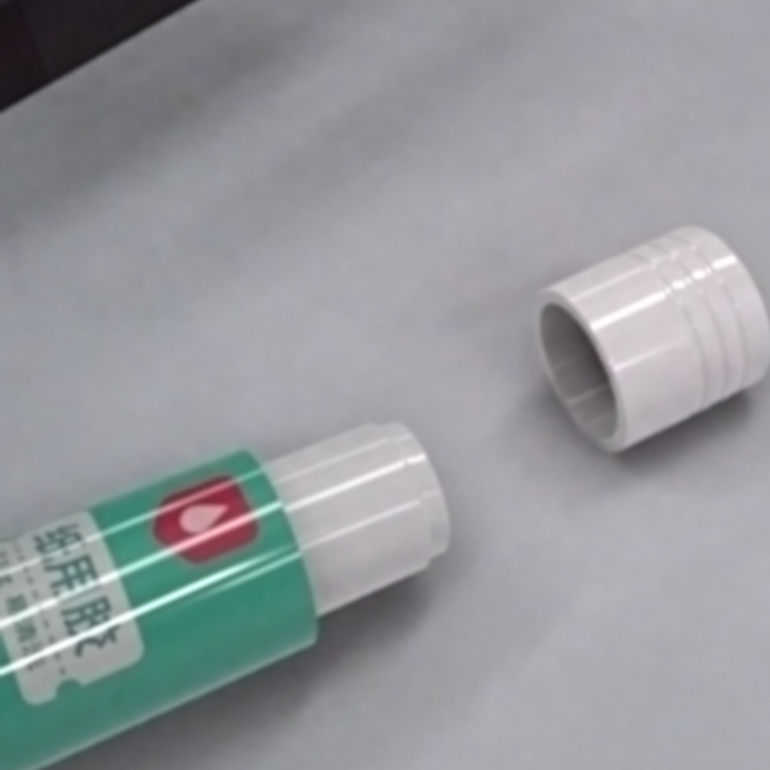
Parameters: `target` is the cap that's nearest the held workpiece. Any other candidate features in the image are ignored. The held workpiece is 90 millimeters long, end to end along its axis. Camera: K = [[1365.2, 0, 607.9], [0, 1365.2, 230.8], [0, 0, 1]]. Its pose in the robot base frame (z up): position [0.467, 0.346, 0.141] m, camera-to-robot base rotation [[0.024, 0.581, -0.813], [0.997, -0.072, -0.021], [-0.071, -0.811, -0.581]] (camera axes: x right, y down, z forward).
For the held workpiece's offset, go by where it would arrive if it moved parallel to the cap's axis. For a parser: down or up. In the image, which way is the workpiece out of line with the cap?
down

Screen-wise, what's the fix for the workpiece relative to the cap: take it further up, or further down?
Take it further up on the screen.

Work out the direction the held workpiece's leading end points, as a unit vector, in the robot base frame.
[-0.53, 0.84, -0.10]

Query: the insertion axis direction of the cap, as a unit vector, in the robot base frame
[-0.52, 0.86, 0.00]

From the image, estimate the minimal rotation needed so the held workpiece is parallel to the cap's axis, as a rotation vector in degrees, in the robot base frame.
[5, 3, -1]

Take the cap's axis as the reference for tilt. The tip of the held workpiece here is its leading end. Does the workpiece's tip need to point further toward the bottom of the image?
No

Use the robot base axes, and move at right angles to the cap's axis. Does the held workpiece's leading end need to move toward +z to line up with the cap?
no

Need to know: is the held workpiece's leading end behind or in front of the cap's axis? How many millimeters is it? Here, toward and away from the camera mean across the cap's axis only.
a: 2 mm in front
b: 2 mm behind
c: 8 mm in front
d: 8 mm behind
c

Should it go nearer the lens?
No

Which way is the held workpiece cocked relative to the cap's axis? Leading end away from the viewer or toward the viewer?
away

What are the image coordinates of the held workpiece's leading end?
(417, 486)

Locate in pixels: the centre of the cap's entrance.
(577, 371)

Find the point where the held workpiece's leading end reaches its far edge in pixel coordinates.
(399, 494)

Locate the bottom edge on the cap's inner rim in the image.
(609, 438)

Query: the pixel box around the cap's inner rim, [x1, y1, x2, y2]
[540, 303, 617, 438]

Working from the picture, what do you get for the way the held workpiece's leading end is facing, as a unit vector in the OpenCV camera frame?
[0.83, -0.28, 0.47]

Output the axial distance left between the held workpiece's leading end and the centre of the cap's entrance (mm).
29 mm

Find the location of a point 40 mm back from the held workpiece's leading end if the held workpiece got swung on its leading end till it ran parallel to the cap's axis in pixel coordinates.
(108, 637)

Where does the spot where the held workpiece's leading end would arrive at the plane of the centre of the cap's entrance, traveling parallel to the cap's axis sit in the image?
(609, 393)
